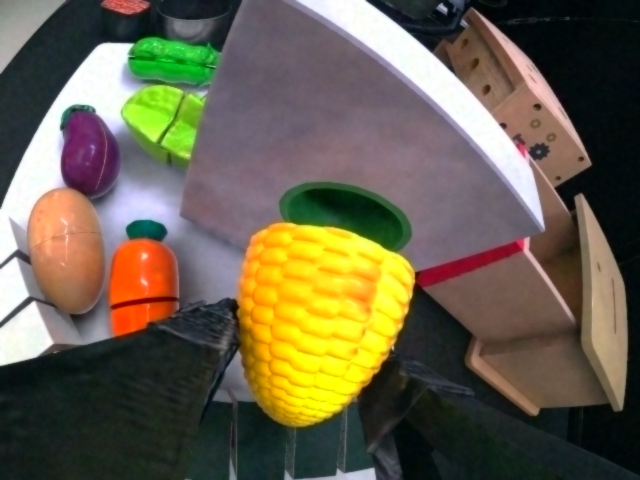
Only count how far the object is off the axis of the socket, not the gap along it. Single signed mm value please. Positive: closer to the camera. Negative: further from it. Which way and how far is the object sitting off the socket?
22
